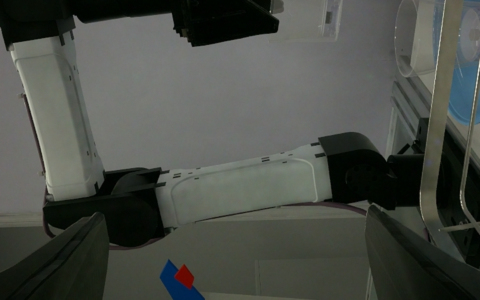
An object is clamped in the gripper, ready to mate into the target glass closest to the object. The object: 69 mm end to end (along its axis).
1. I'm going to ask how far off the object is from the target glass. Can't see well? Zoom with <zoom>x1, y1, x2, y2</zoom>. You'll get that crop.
<zoom>260, 0, 480, 220</zoom>
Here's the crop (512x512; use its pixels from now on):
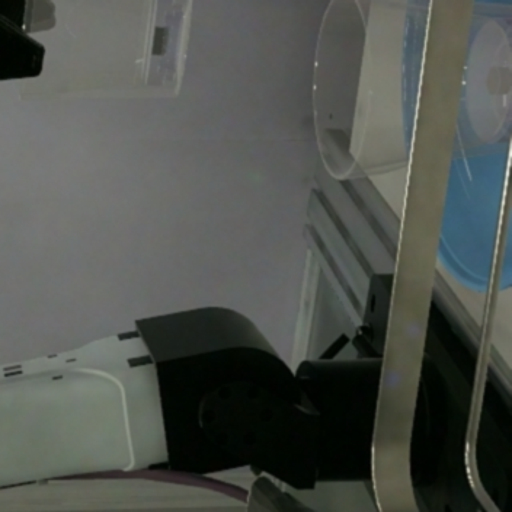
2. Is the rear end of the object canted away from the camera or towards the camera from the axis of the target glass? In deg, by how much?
Away, 7°
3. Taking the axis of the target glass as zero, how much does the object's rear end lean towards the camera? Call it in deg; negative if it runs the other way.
-7
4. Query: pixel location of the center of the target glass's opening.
(340, 85)
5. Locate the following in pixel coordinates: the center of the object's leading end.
(184, 43)
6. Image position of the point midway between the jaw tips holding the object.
(44, 14)
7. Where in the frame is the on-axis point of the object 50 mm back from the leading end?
(69, 32)
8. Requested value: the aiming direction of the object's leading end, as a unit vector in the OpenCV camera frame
[0.99, 0.12, -0.09]
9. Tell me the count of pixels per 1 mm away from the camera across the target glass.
0.7
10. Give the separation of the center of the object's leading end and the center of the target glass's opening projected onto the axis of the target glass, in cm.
6.8 cm
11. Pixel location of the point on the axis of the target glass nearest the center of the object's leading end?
(184, 90)
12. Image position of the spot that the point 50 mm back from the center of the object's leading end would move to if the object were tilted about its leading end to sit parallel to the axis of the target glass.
(69, 47)
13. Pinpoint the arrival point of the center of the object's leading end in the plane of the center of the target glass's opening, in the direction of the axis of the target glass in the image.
(341, 38)
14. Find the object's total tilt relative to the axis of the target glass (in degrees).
10°
